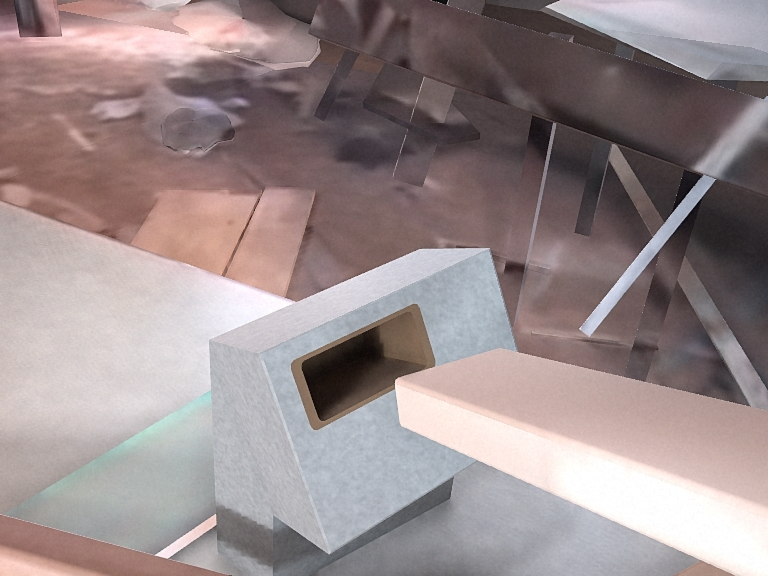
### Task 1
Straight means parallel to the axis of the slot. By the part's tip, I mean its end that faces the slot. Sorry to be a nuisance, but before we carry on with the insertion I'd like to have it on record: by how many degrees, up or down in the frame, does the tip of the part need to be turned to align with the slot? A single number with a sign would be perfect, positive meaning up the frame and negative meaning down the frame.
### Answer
-3°
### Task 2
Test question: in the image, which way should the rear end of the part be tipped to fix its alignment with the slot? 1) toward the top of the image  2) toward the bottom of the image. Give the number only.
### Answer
1
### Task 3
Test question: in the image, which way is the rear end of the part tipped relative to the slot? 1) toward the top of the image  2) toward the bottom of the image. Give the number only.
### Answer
2
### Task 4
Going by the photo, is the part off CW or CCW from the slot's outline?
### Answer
It's off 10° CW.
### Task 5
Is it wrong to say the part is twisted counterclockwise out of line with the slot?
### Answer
Yes
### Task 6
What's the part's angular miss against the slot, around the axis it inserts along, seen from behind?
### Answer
10 degrees clockwise
